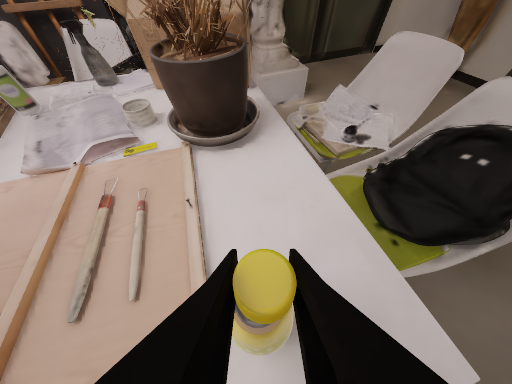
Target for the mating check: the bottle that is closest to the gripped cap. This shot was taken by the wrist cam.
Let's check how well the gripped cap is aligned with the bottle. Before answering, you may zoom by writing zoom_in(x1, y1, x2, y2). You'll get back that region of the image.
zoom_in(200, 250, 320, 370)
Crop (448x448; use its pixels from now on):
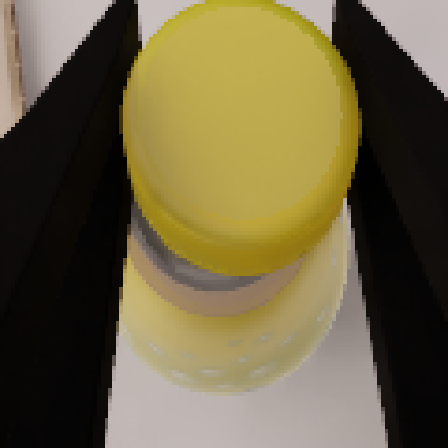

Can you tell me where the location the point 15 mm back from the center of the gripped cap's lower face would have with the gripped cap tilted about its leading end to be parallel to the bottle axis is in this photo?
(240, 121)

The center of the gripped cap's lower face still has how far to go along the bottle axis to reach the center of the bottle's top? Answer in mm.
Can't tell exactly when looking along the axis: about 1 to 13 mm. A side view would settle it.

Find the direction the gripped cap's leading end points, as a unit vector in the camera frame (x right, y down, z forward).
[0.02, 0.67, 0.74]

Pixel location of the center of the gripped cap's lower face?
(238, 144)

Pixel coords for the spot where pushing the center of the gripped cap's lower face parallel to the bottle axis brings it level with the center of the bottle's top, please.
(238, 148)

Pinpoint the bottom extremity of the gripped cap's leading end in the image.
(242, 277)

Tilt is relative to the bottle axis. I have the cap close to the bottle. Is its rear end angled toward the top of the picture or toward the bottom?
Top

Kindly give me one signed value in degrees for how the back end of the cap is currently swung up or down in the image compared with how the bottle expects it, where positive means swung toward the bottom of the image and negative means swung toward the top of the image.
-5°

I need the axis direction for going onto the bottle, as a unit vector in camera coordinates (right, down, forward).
[0.02, 0.61, 0.79]

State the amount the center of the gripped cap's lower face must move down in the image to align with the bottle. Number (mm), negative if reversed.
3.4

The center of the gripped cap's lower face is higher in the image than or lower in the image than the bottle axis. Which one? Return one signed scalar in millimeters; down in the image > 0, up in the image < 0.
-3.4

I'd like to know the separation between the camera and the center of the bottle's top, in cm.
11.3 cm

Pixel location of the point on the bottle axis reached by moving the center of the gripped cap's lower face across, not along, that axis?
(214, 171)

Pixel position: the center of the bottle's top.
(215, 174)

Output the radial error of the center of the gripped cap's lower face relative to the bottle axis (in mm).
4.8 mm
